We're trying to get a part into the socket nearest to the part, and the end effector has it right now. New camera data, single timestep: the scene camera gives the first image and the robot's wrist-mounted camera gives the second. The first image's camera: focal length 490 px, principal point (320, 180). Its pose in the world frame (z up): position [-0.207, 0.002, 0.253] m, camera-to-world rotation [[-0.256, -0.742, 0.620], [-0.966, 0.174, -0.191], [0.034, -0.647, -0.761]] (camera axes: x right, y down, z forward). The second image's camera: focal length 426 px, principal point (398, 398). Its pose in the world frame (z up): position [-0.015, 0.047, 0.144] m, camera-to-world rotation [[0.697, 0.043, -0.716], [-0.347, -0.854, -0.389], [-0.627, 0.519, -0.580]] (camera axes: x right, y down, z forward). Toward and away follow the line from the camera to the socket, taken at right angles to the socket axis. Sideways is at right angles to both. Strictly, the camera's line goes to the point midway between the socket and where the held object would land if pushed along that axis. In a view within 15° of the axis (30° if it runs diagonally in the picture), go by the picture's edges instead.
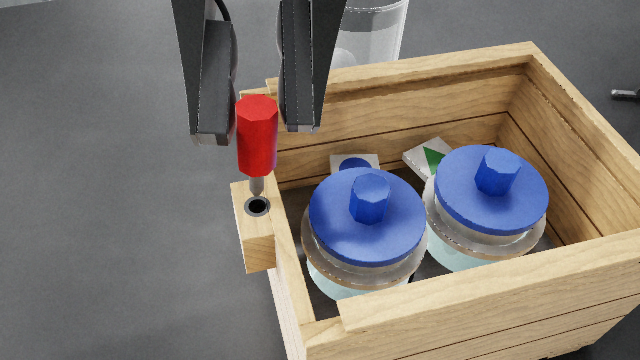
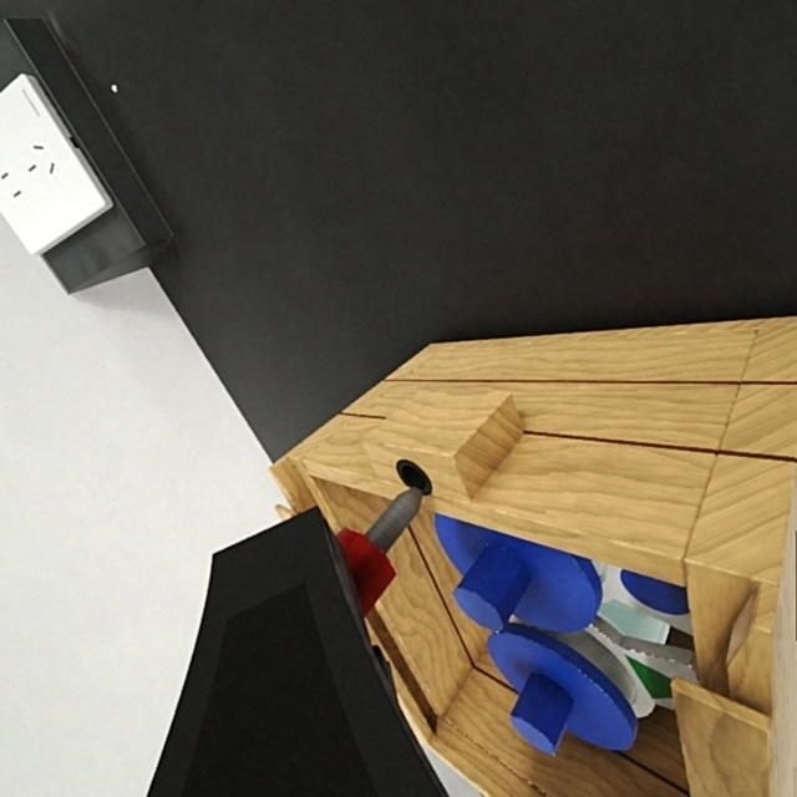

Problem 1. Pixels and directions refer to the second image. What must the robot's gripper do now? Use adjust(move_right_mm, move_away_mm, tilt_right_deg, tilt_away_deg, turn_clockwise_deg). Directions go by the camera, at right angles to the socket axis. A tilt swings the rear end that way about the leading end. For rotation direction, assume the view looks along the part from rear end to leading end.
adjust(-2.8, 2.4, -4, -2, 0)

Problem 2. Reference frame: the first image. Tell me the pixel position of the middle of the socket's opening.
(257, 206)

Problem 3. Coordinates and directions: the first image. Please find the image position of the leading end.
(256, 194)

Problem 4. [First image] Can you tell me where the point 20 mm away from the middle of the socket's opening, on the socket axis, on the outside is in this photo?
(253, 174)

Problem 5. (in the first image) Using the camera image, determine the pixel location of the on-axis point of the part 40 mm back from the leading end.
(256, 120)

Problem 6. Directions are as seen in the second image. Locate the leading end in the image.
(418, 491)

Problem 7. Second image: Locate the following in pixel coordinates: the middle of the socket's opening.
(413, 477)

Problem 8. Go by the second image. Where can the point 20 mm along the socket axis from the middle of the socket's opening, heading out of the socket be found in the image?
(356, 537)

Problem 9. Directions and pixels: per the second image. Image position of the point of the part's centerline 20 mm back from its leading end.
(361, 560)

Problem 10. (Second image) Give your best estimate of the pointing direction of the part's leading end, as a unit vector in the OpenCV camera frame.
[0.59, -0.58, 0.56]

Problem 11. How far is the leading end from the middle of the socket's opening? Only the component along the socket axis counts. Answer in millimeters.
3.1 mm

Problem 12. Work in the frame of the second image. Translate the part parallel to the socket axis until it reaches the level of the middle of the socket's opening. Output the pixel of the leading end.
(426, 482)

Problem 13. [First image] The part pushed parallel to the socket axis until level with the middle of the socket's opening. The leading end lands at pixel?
(257, 199)
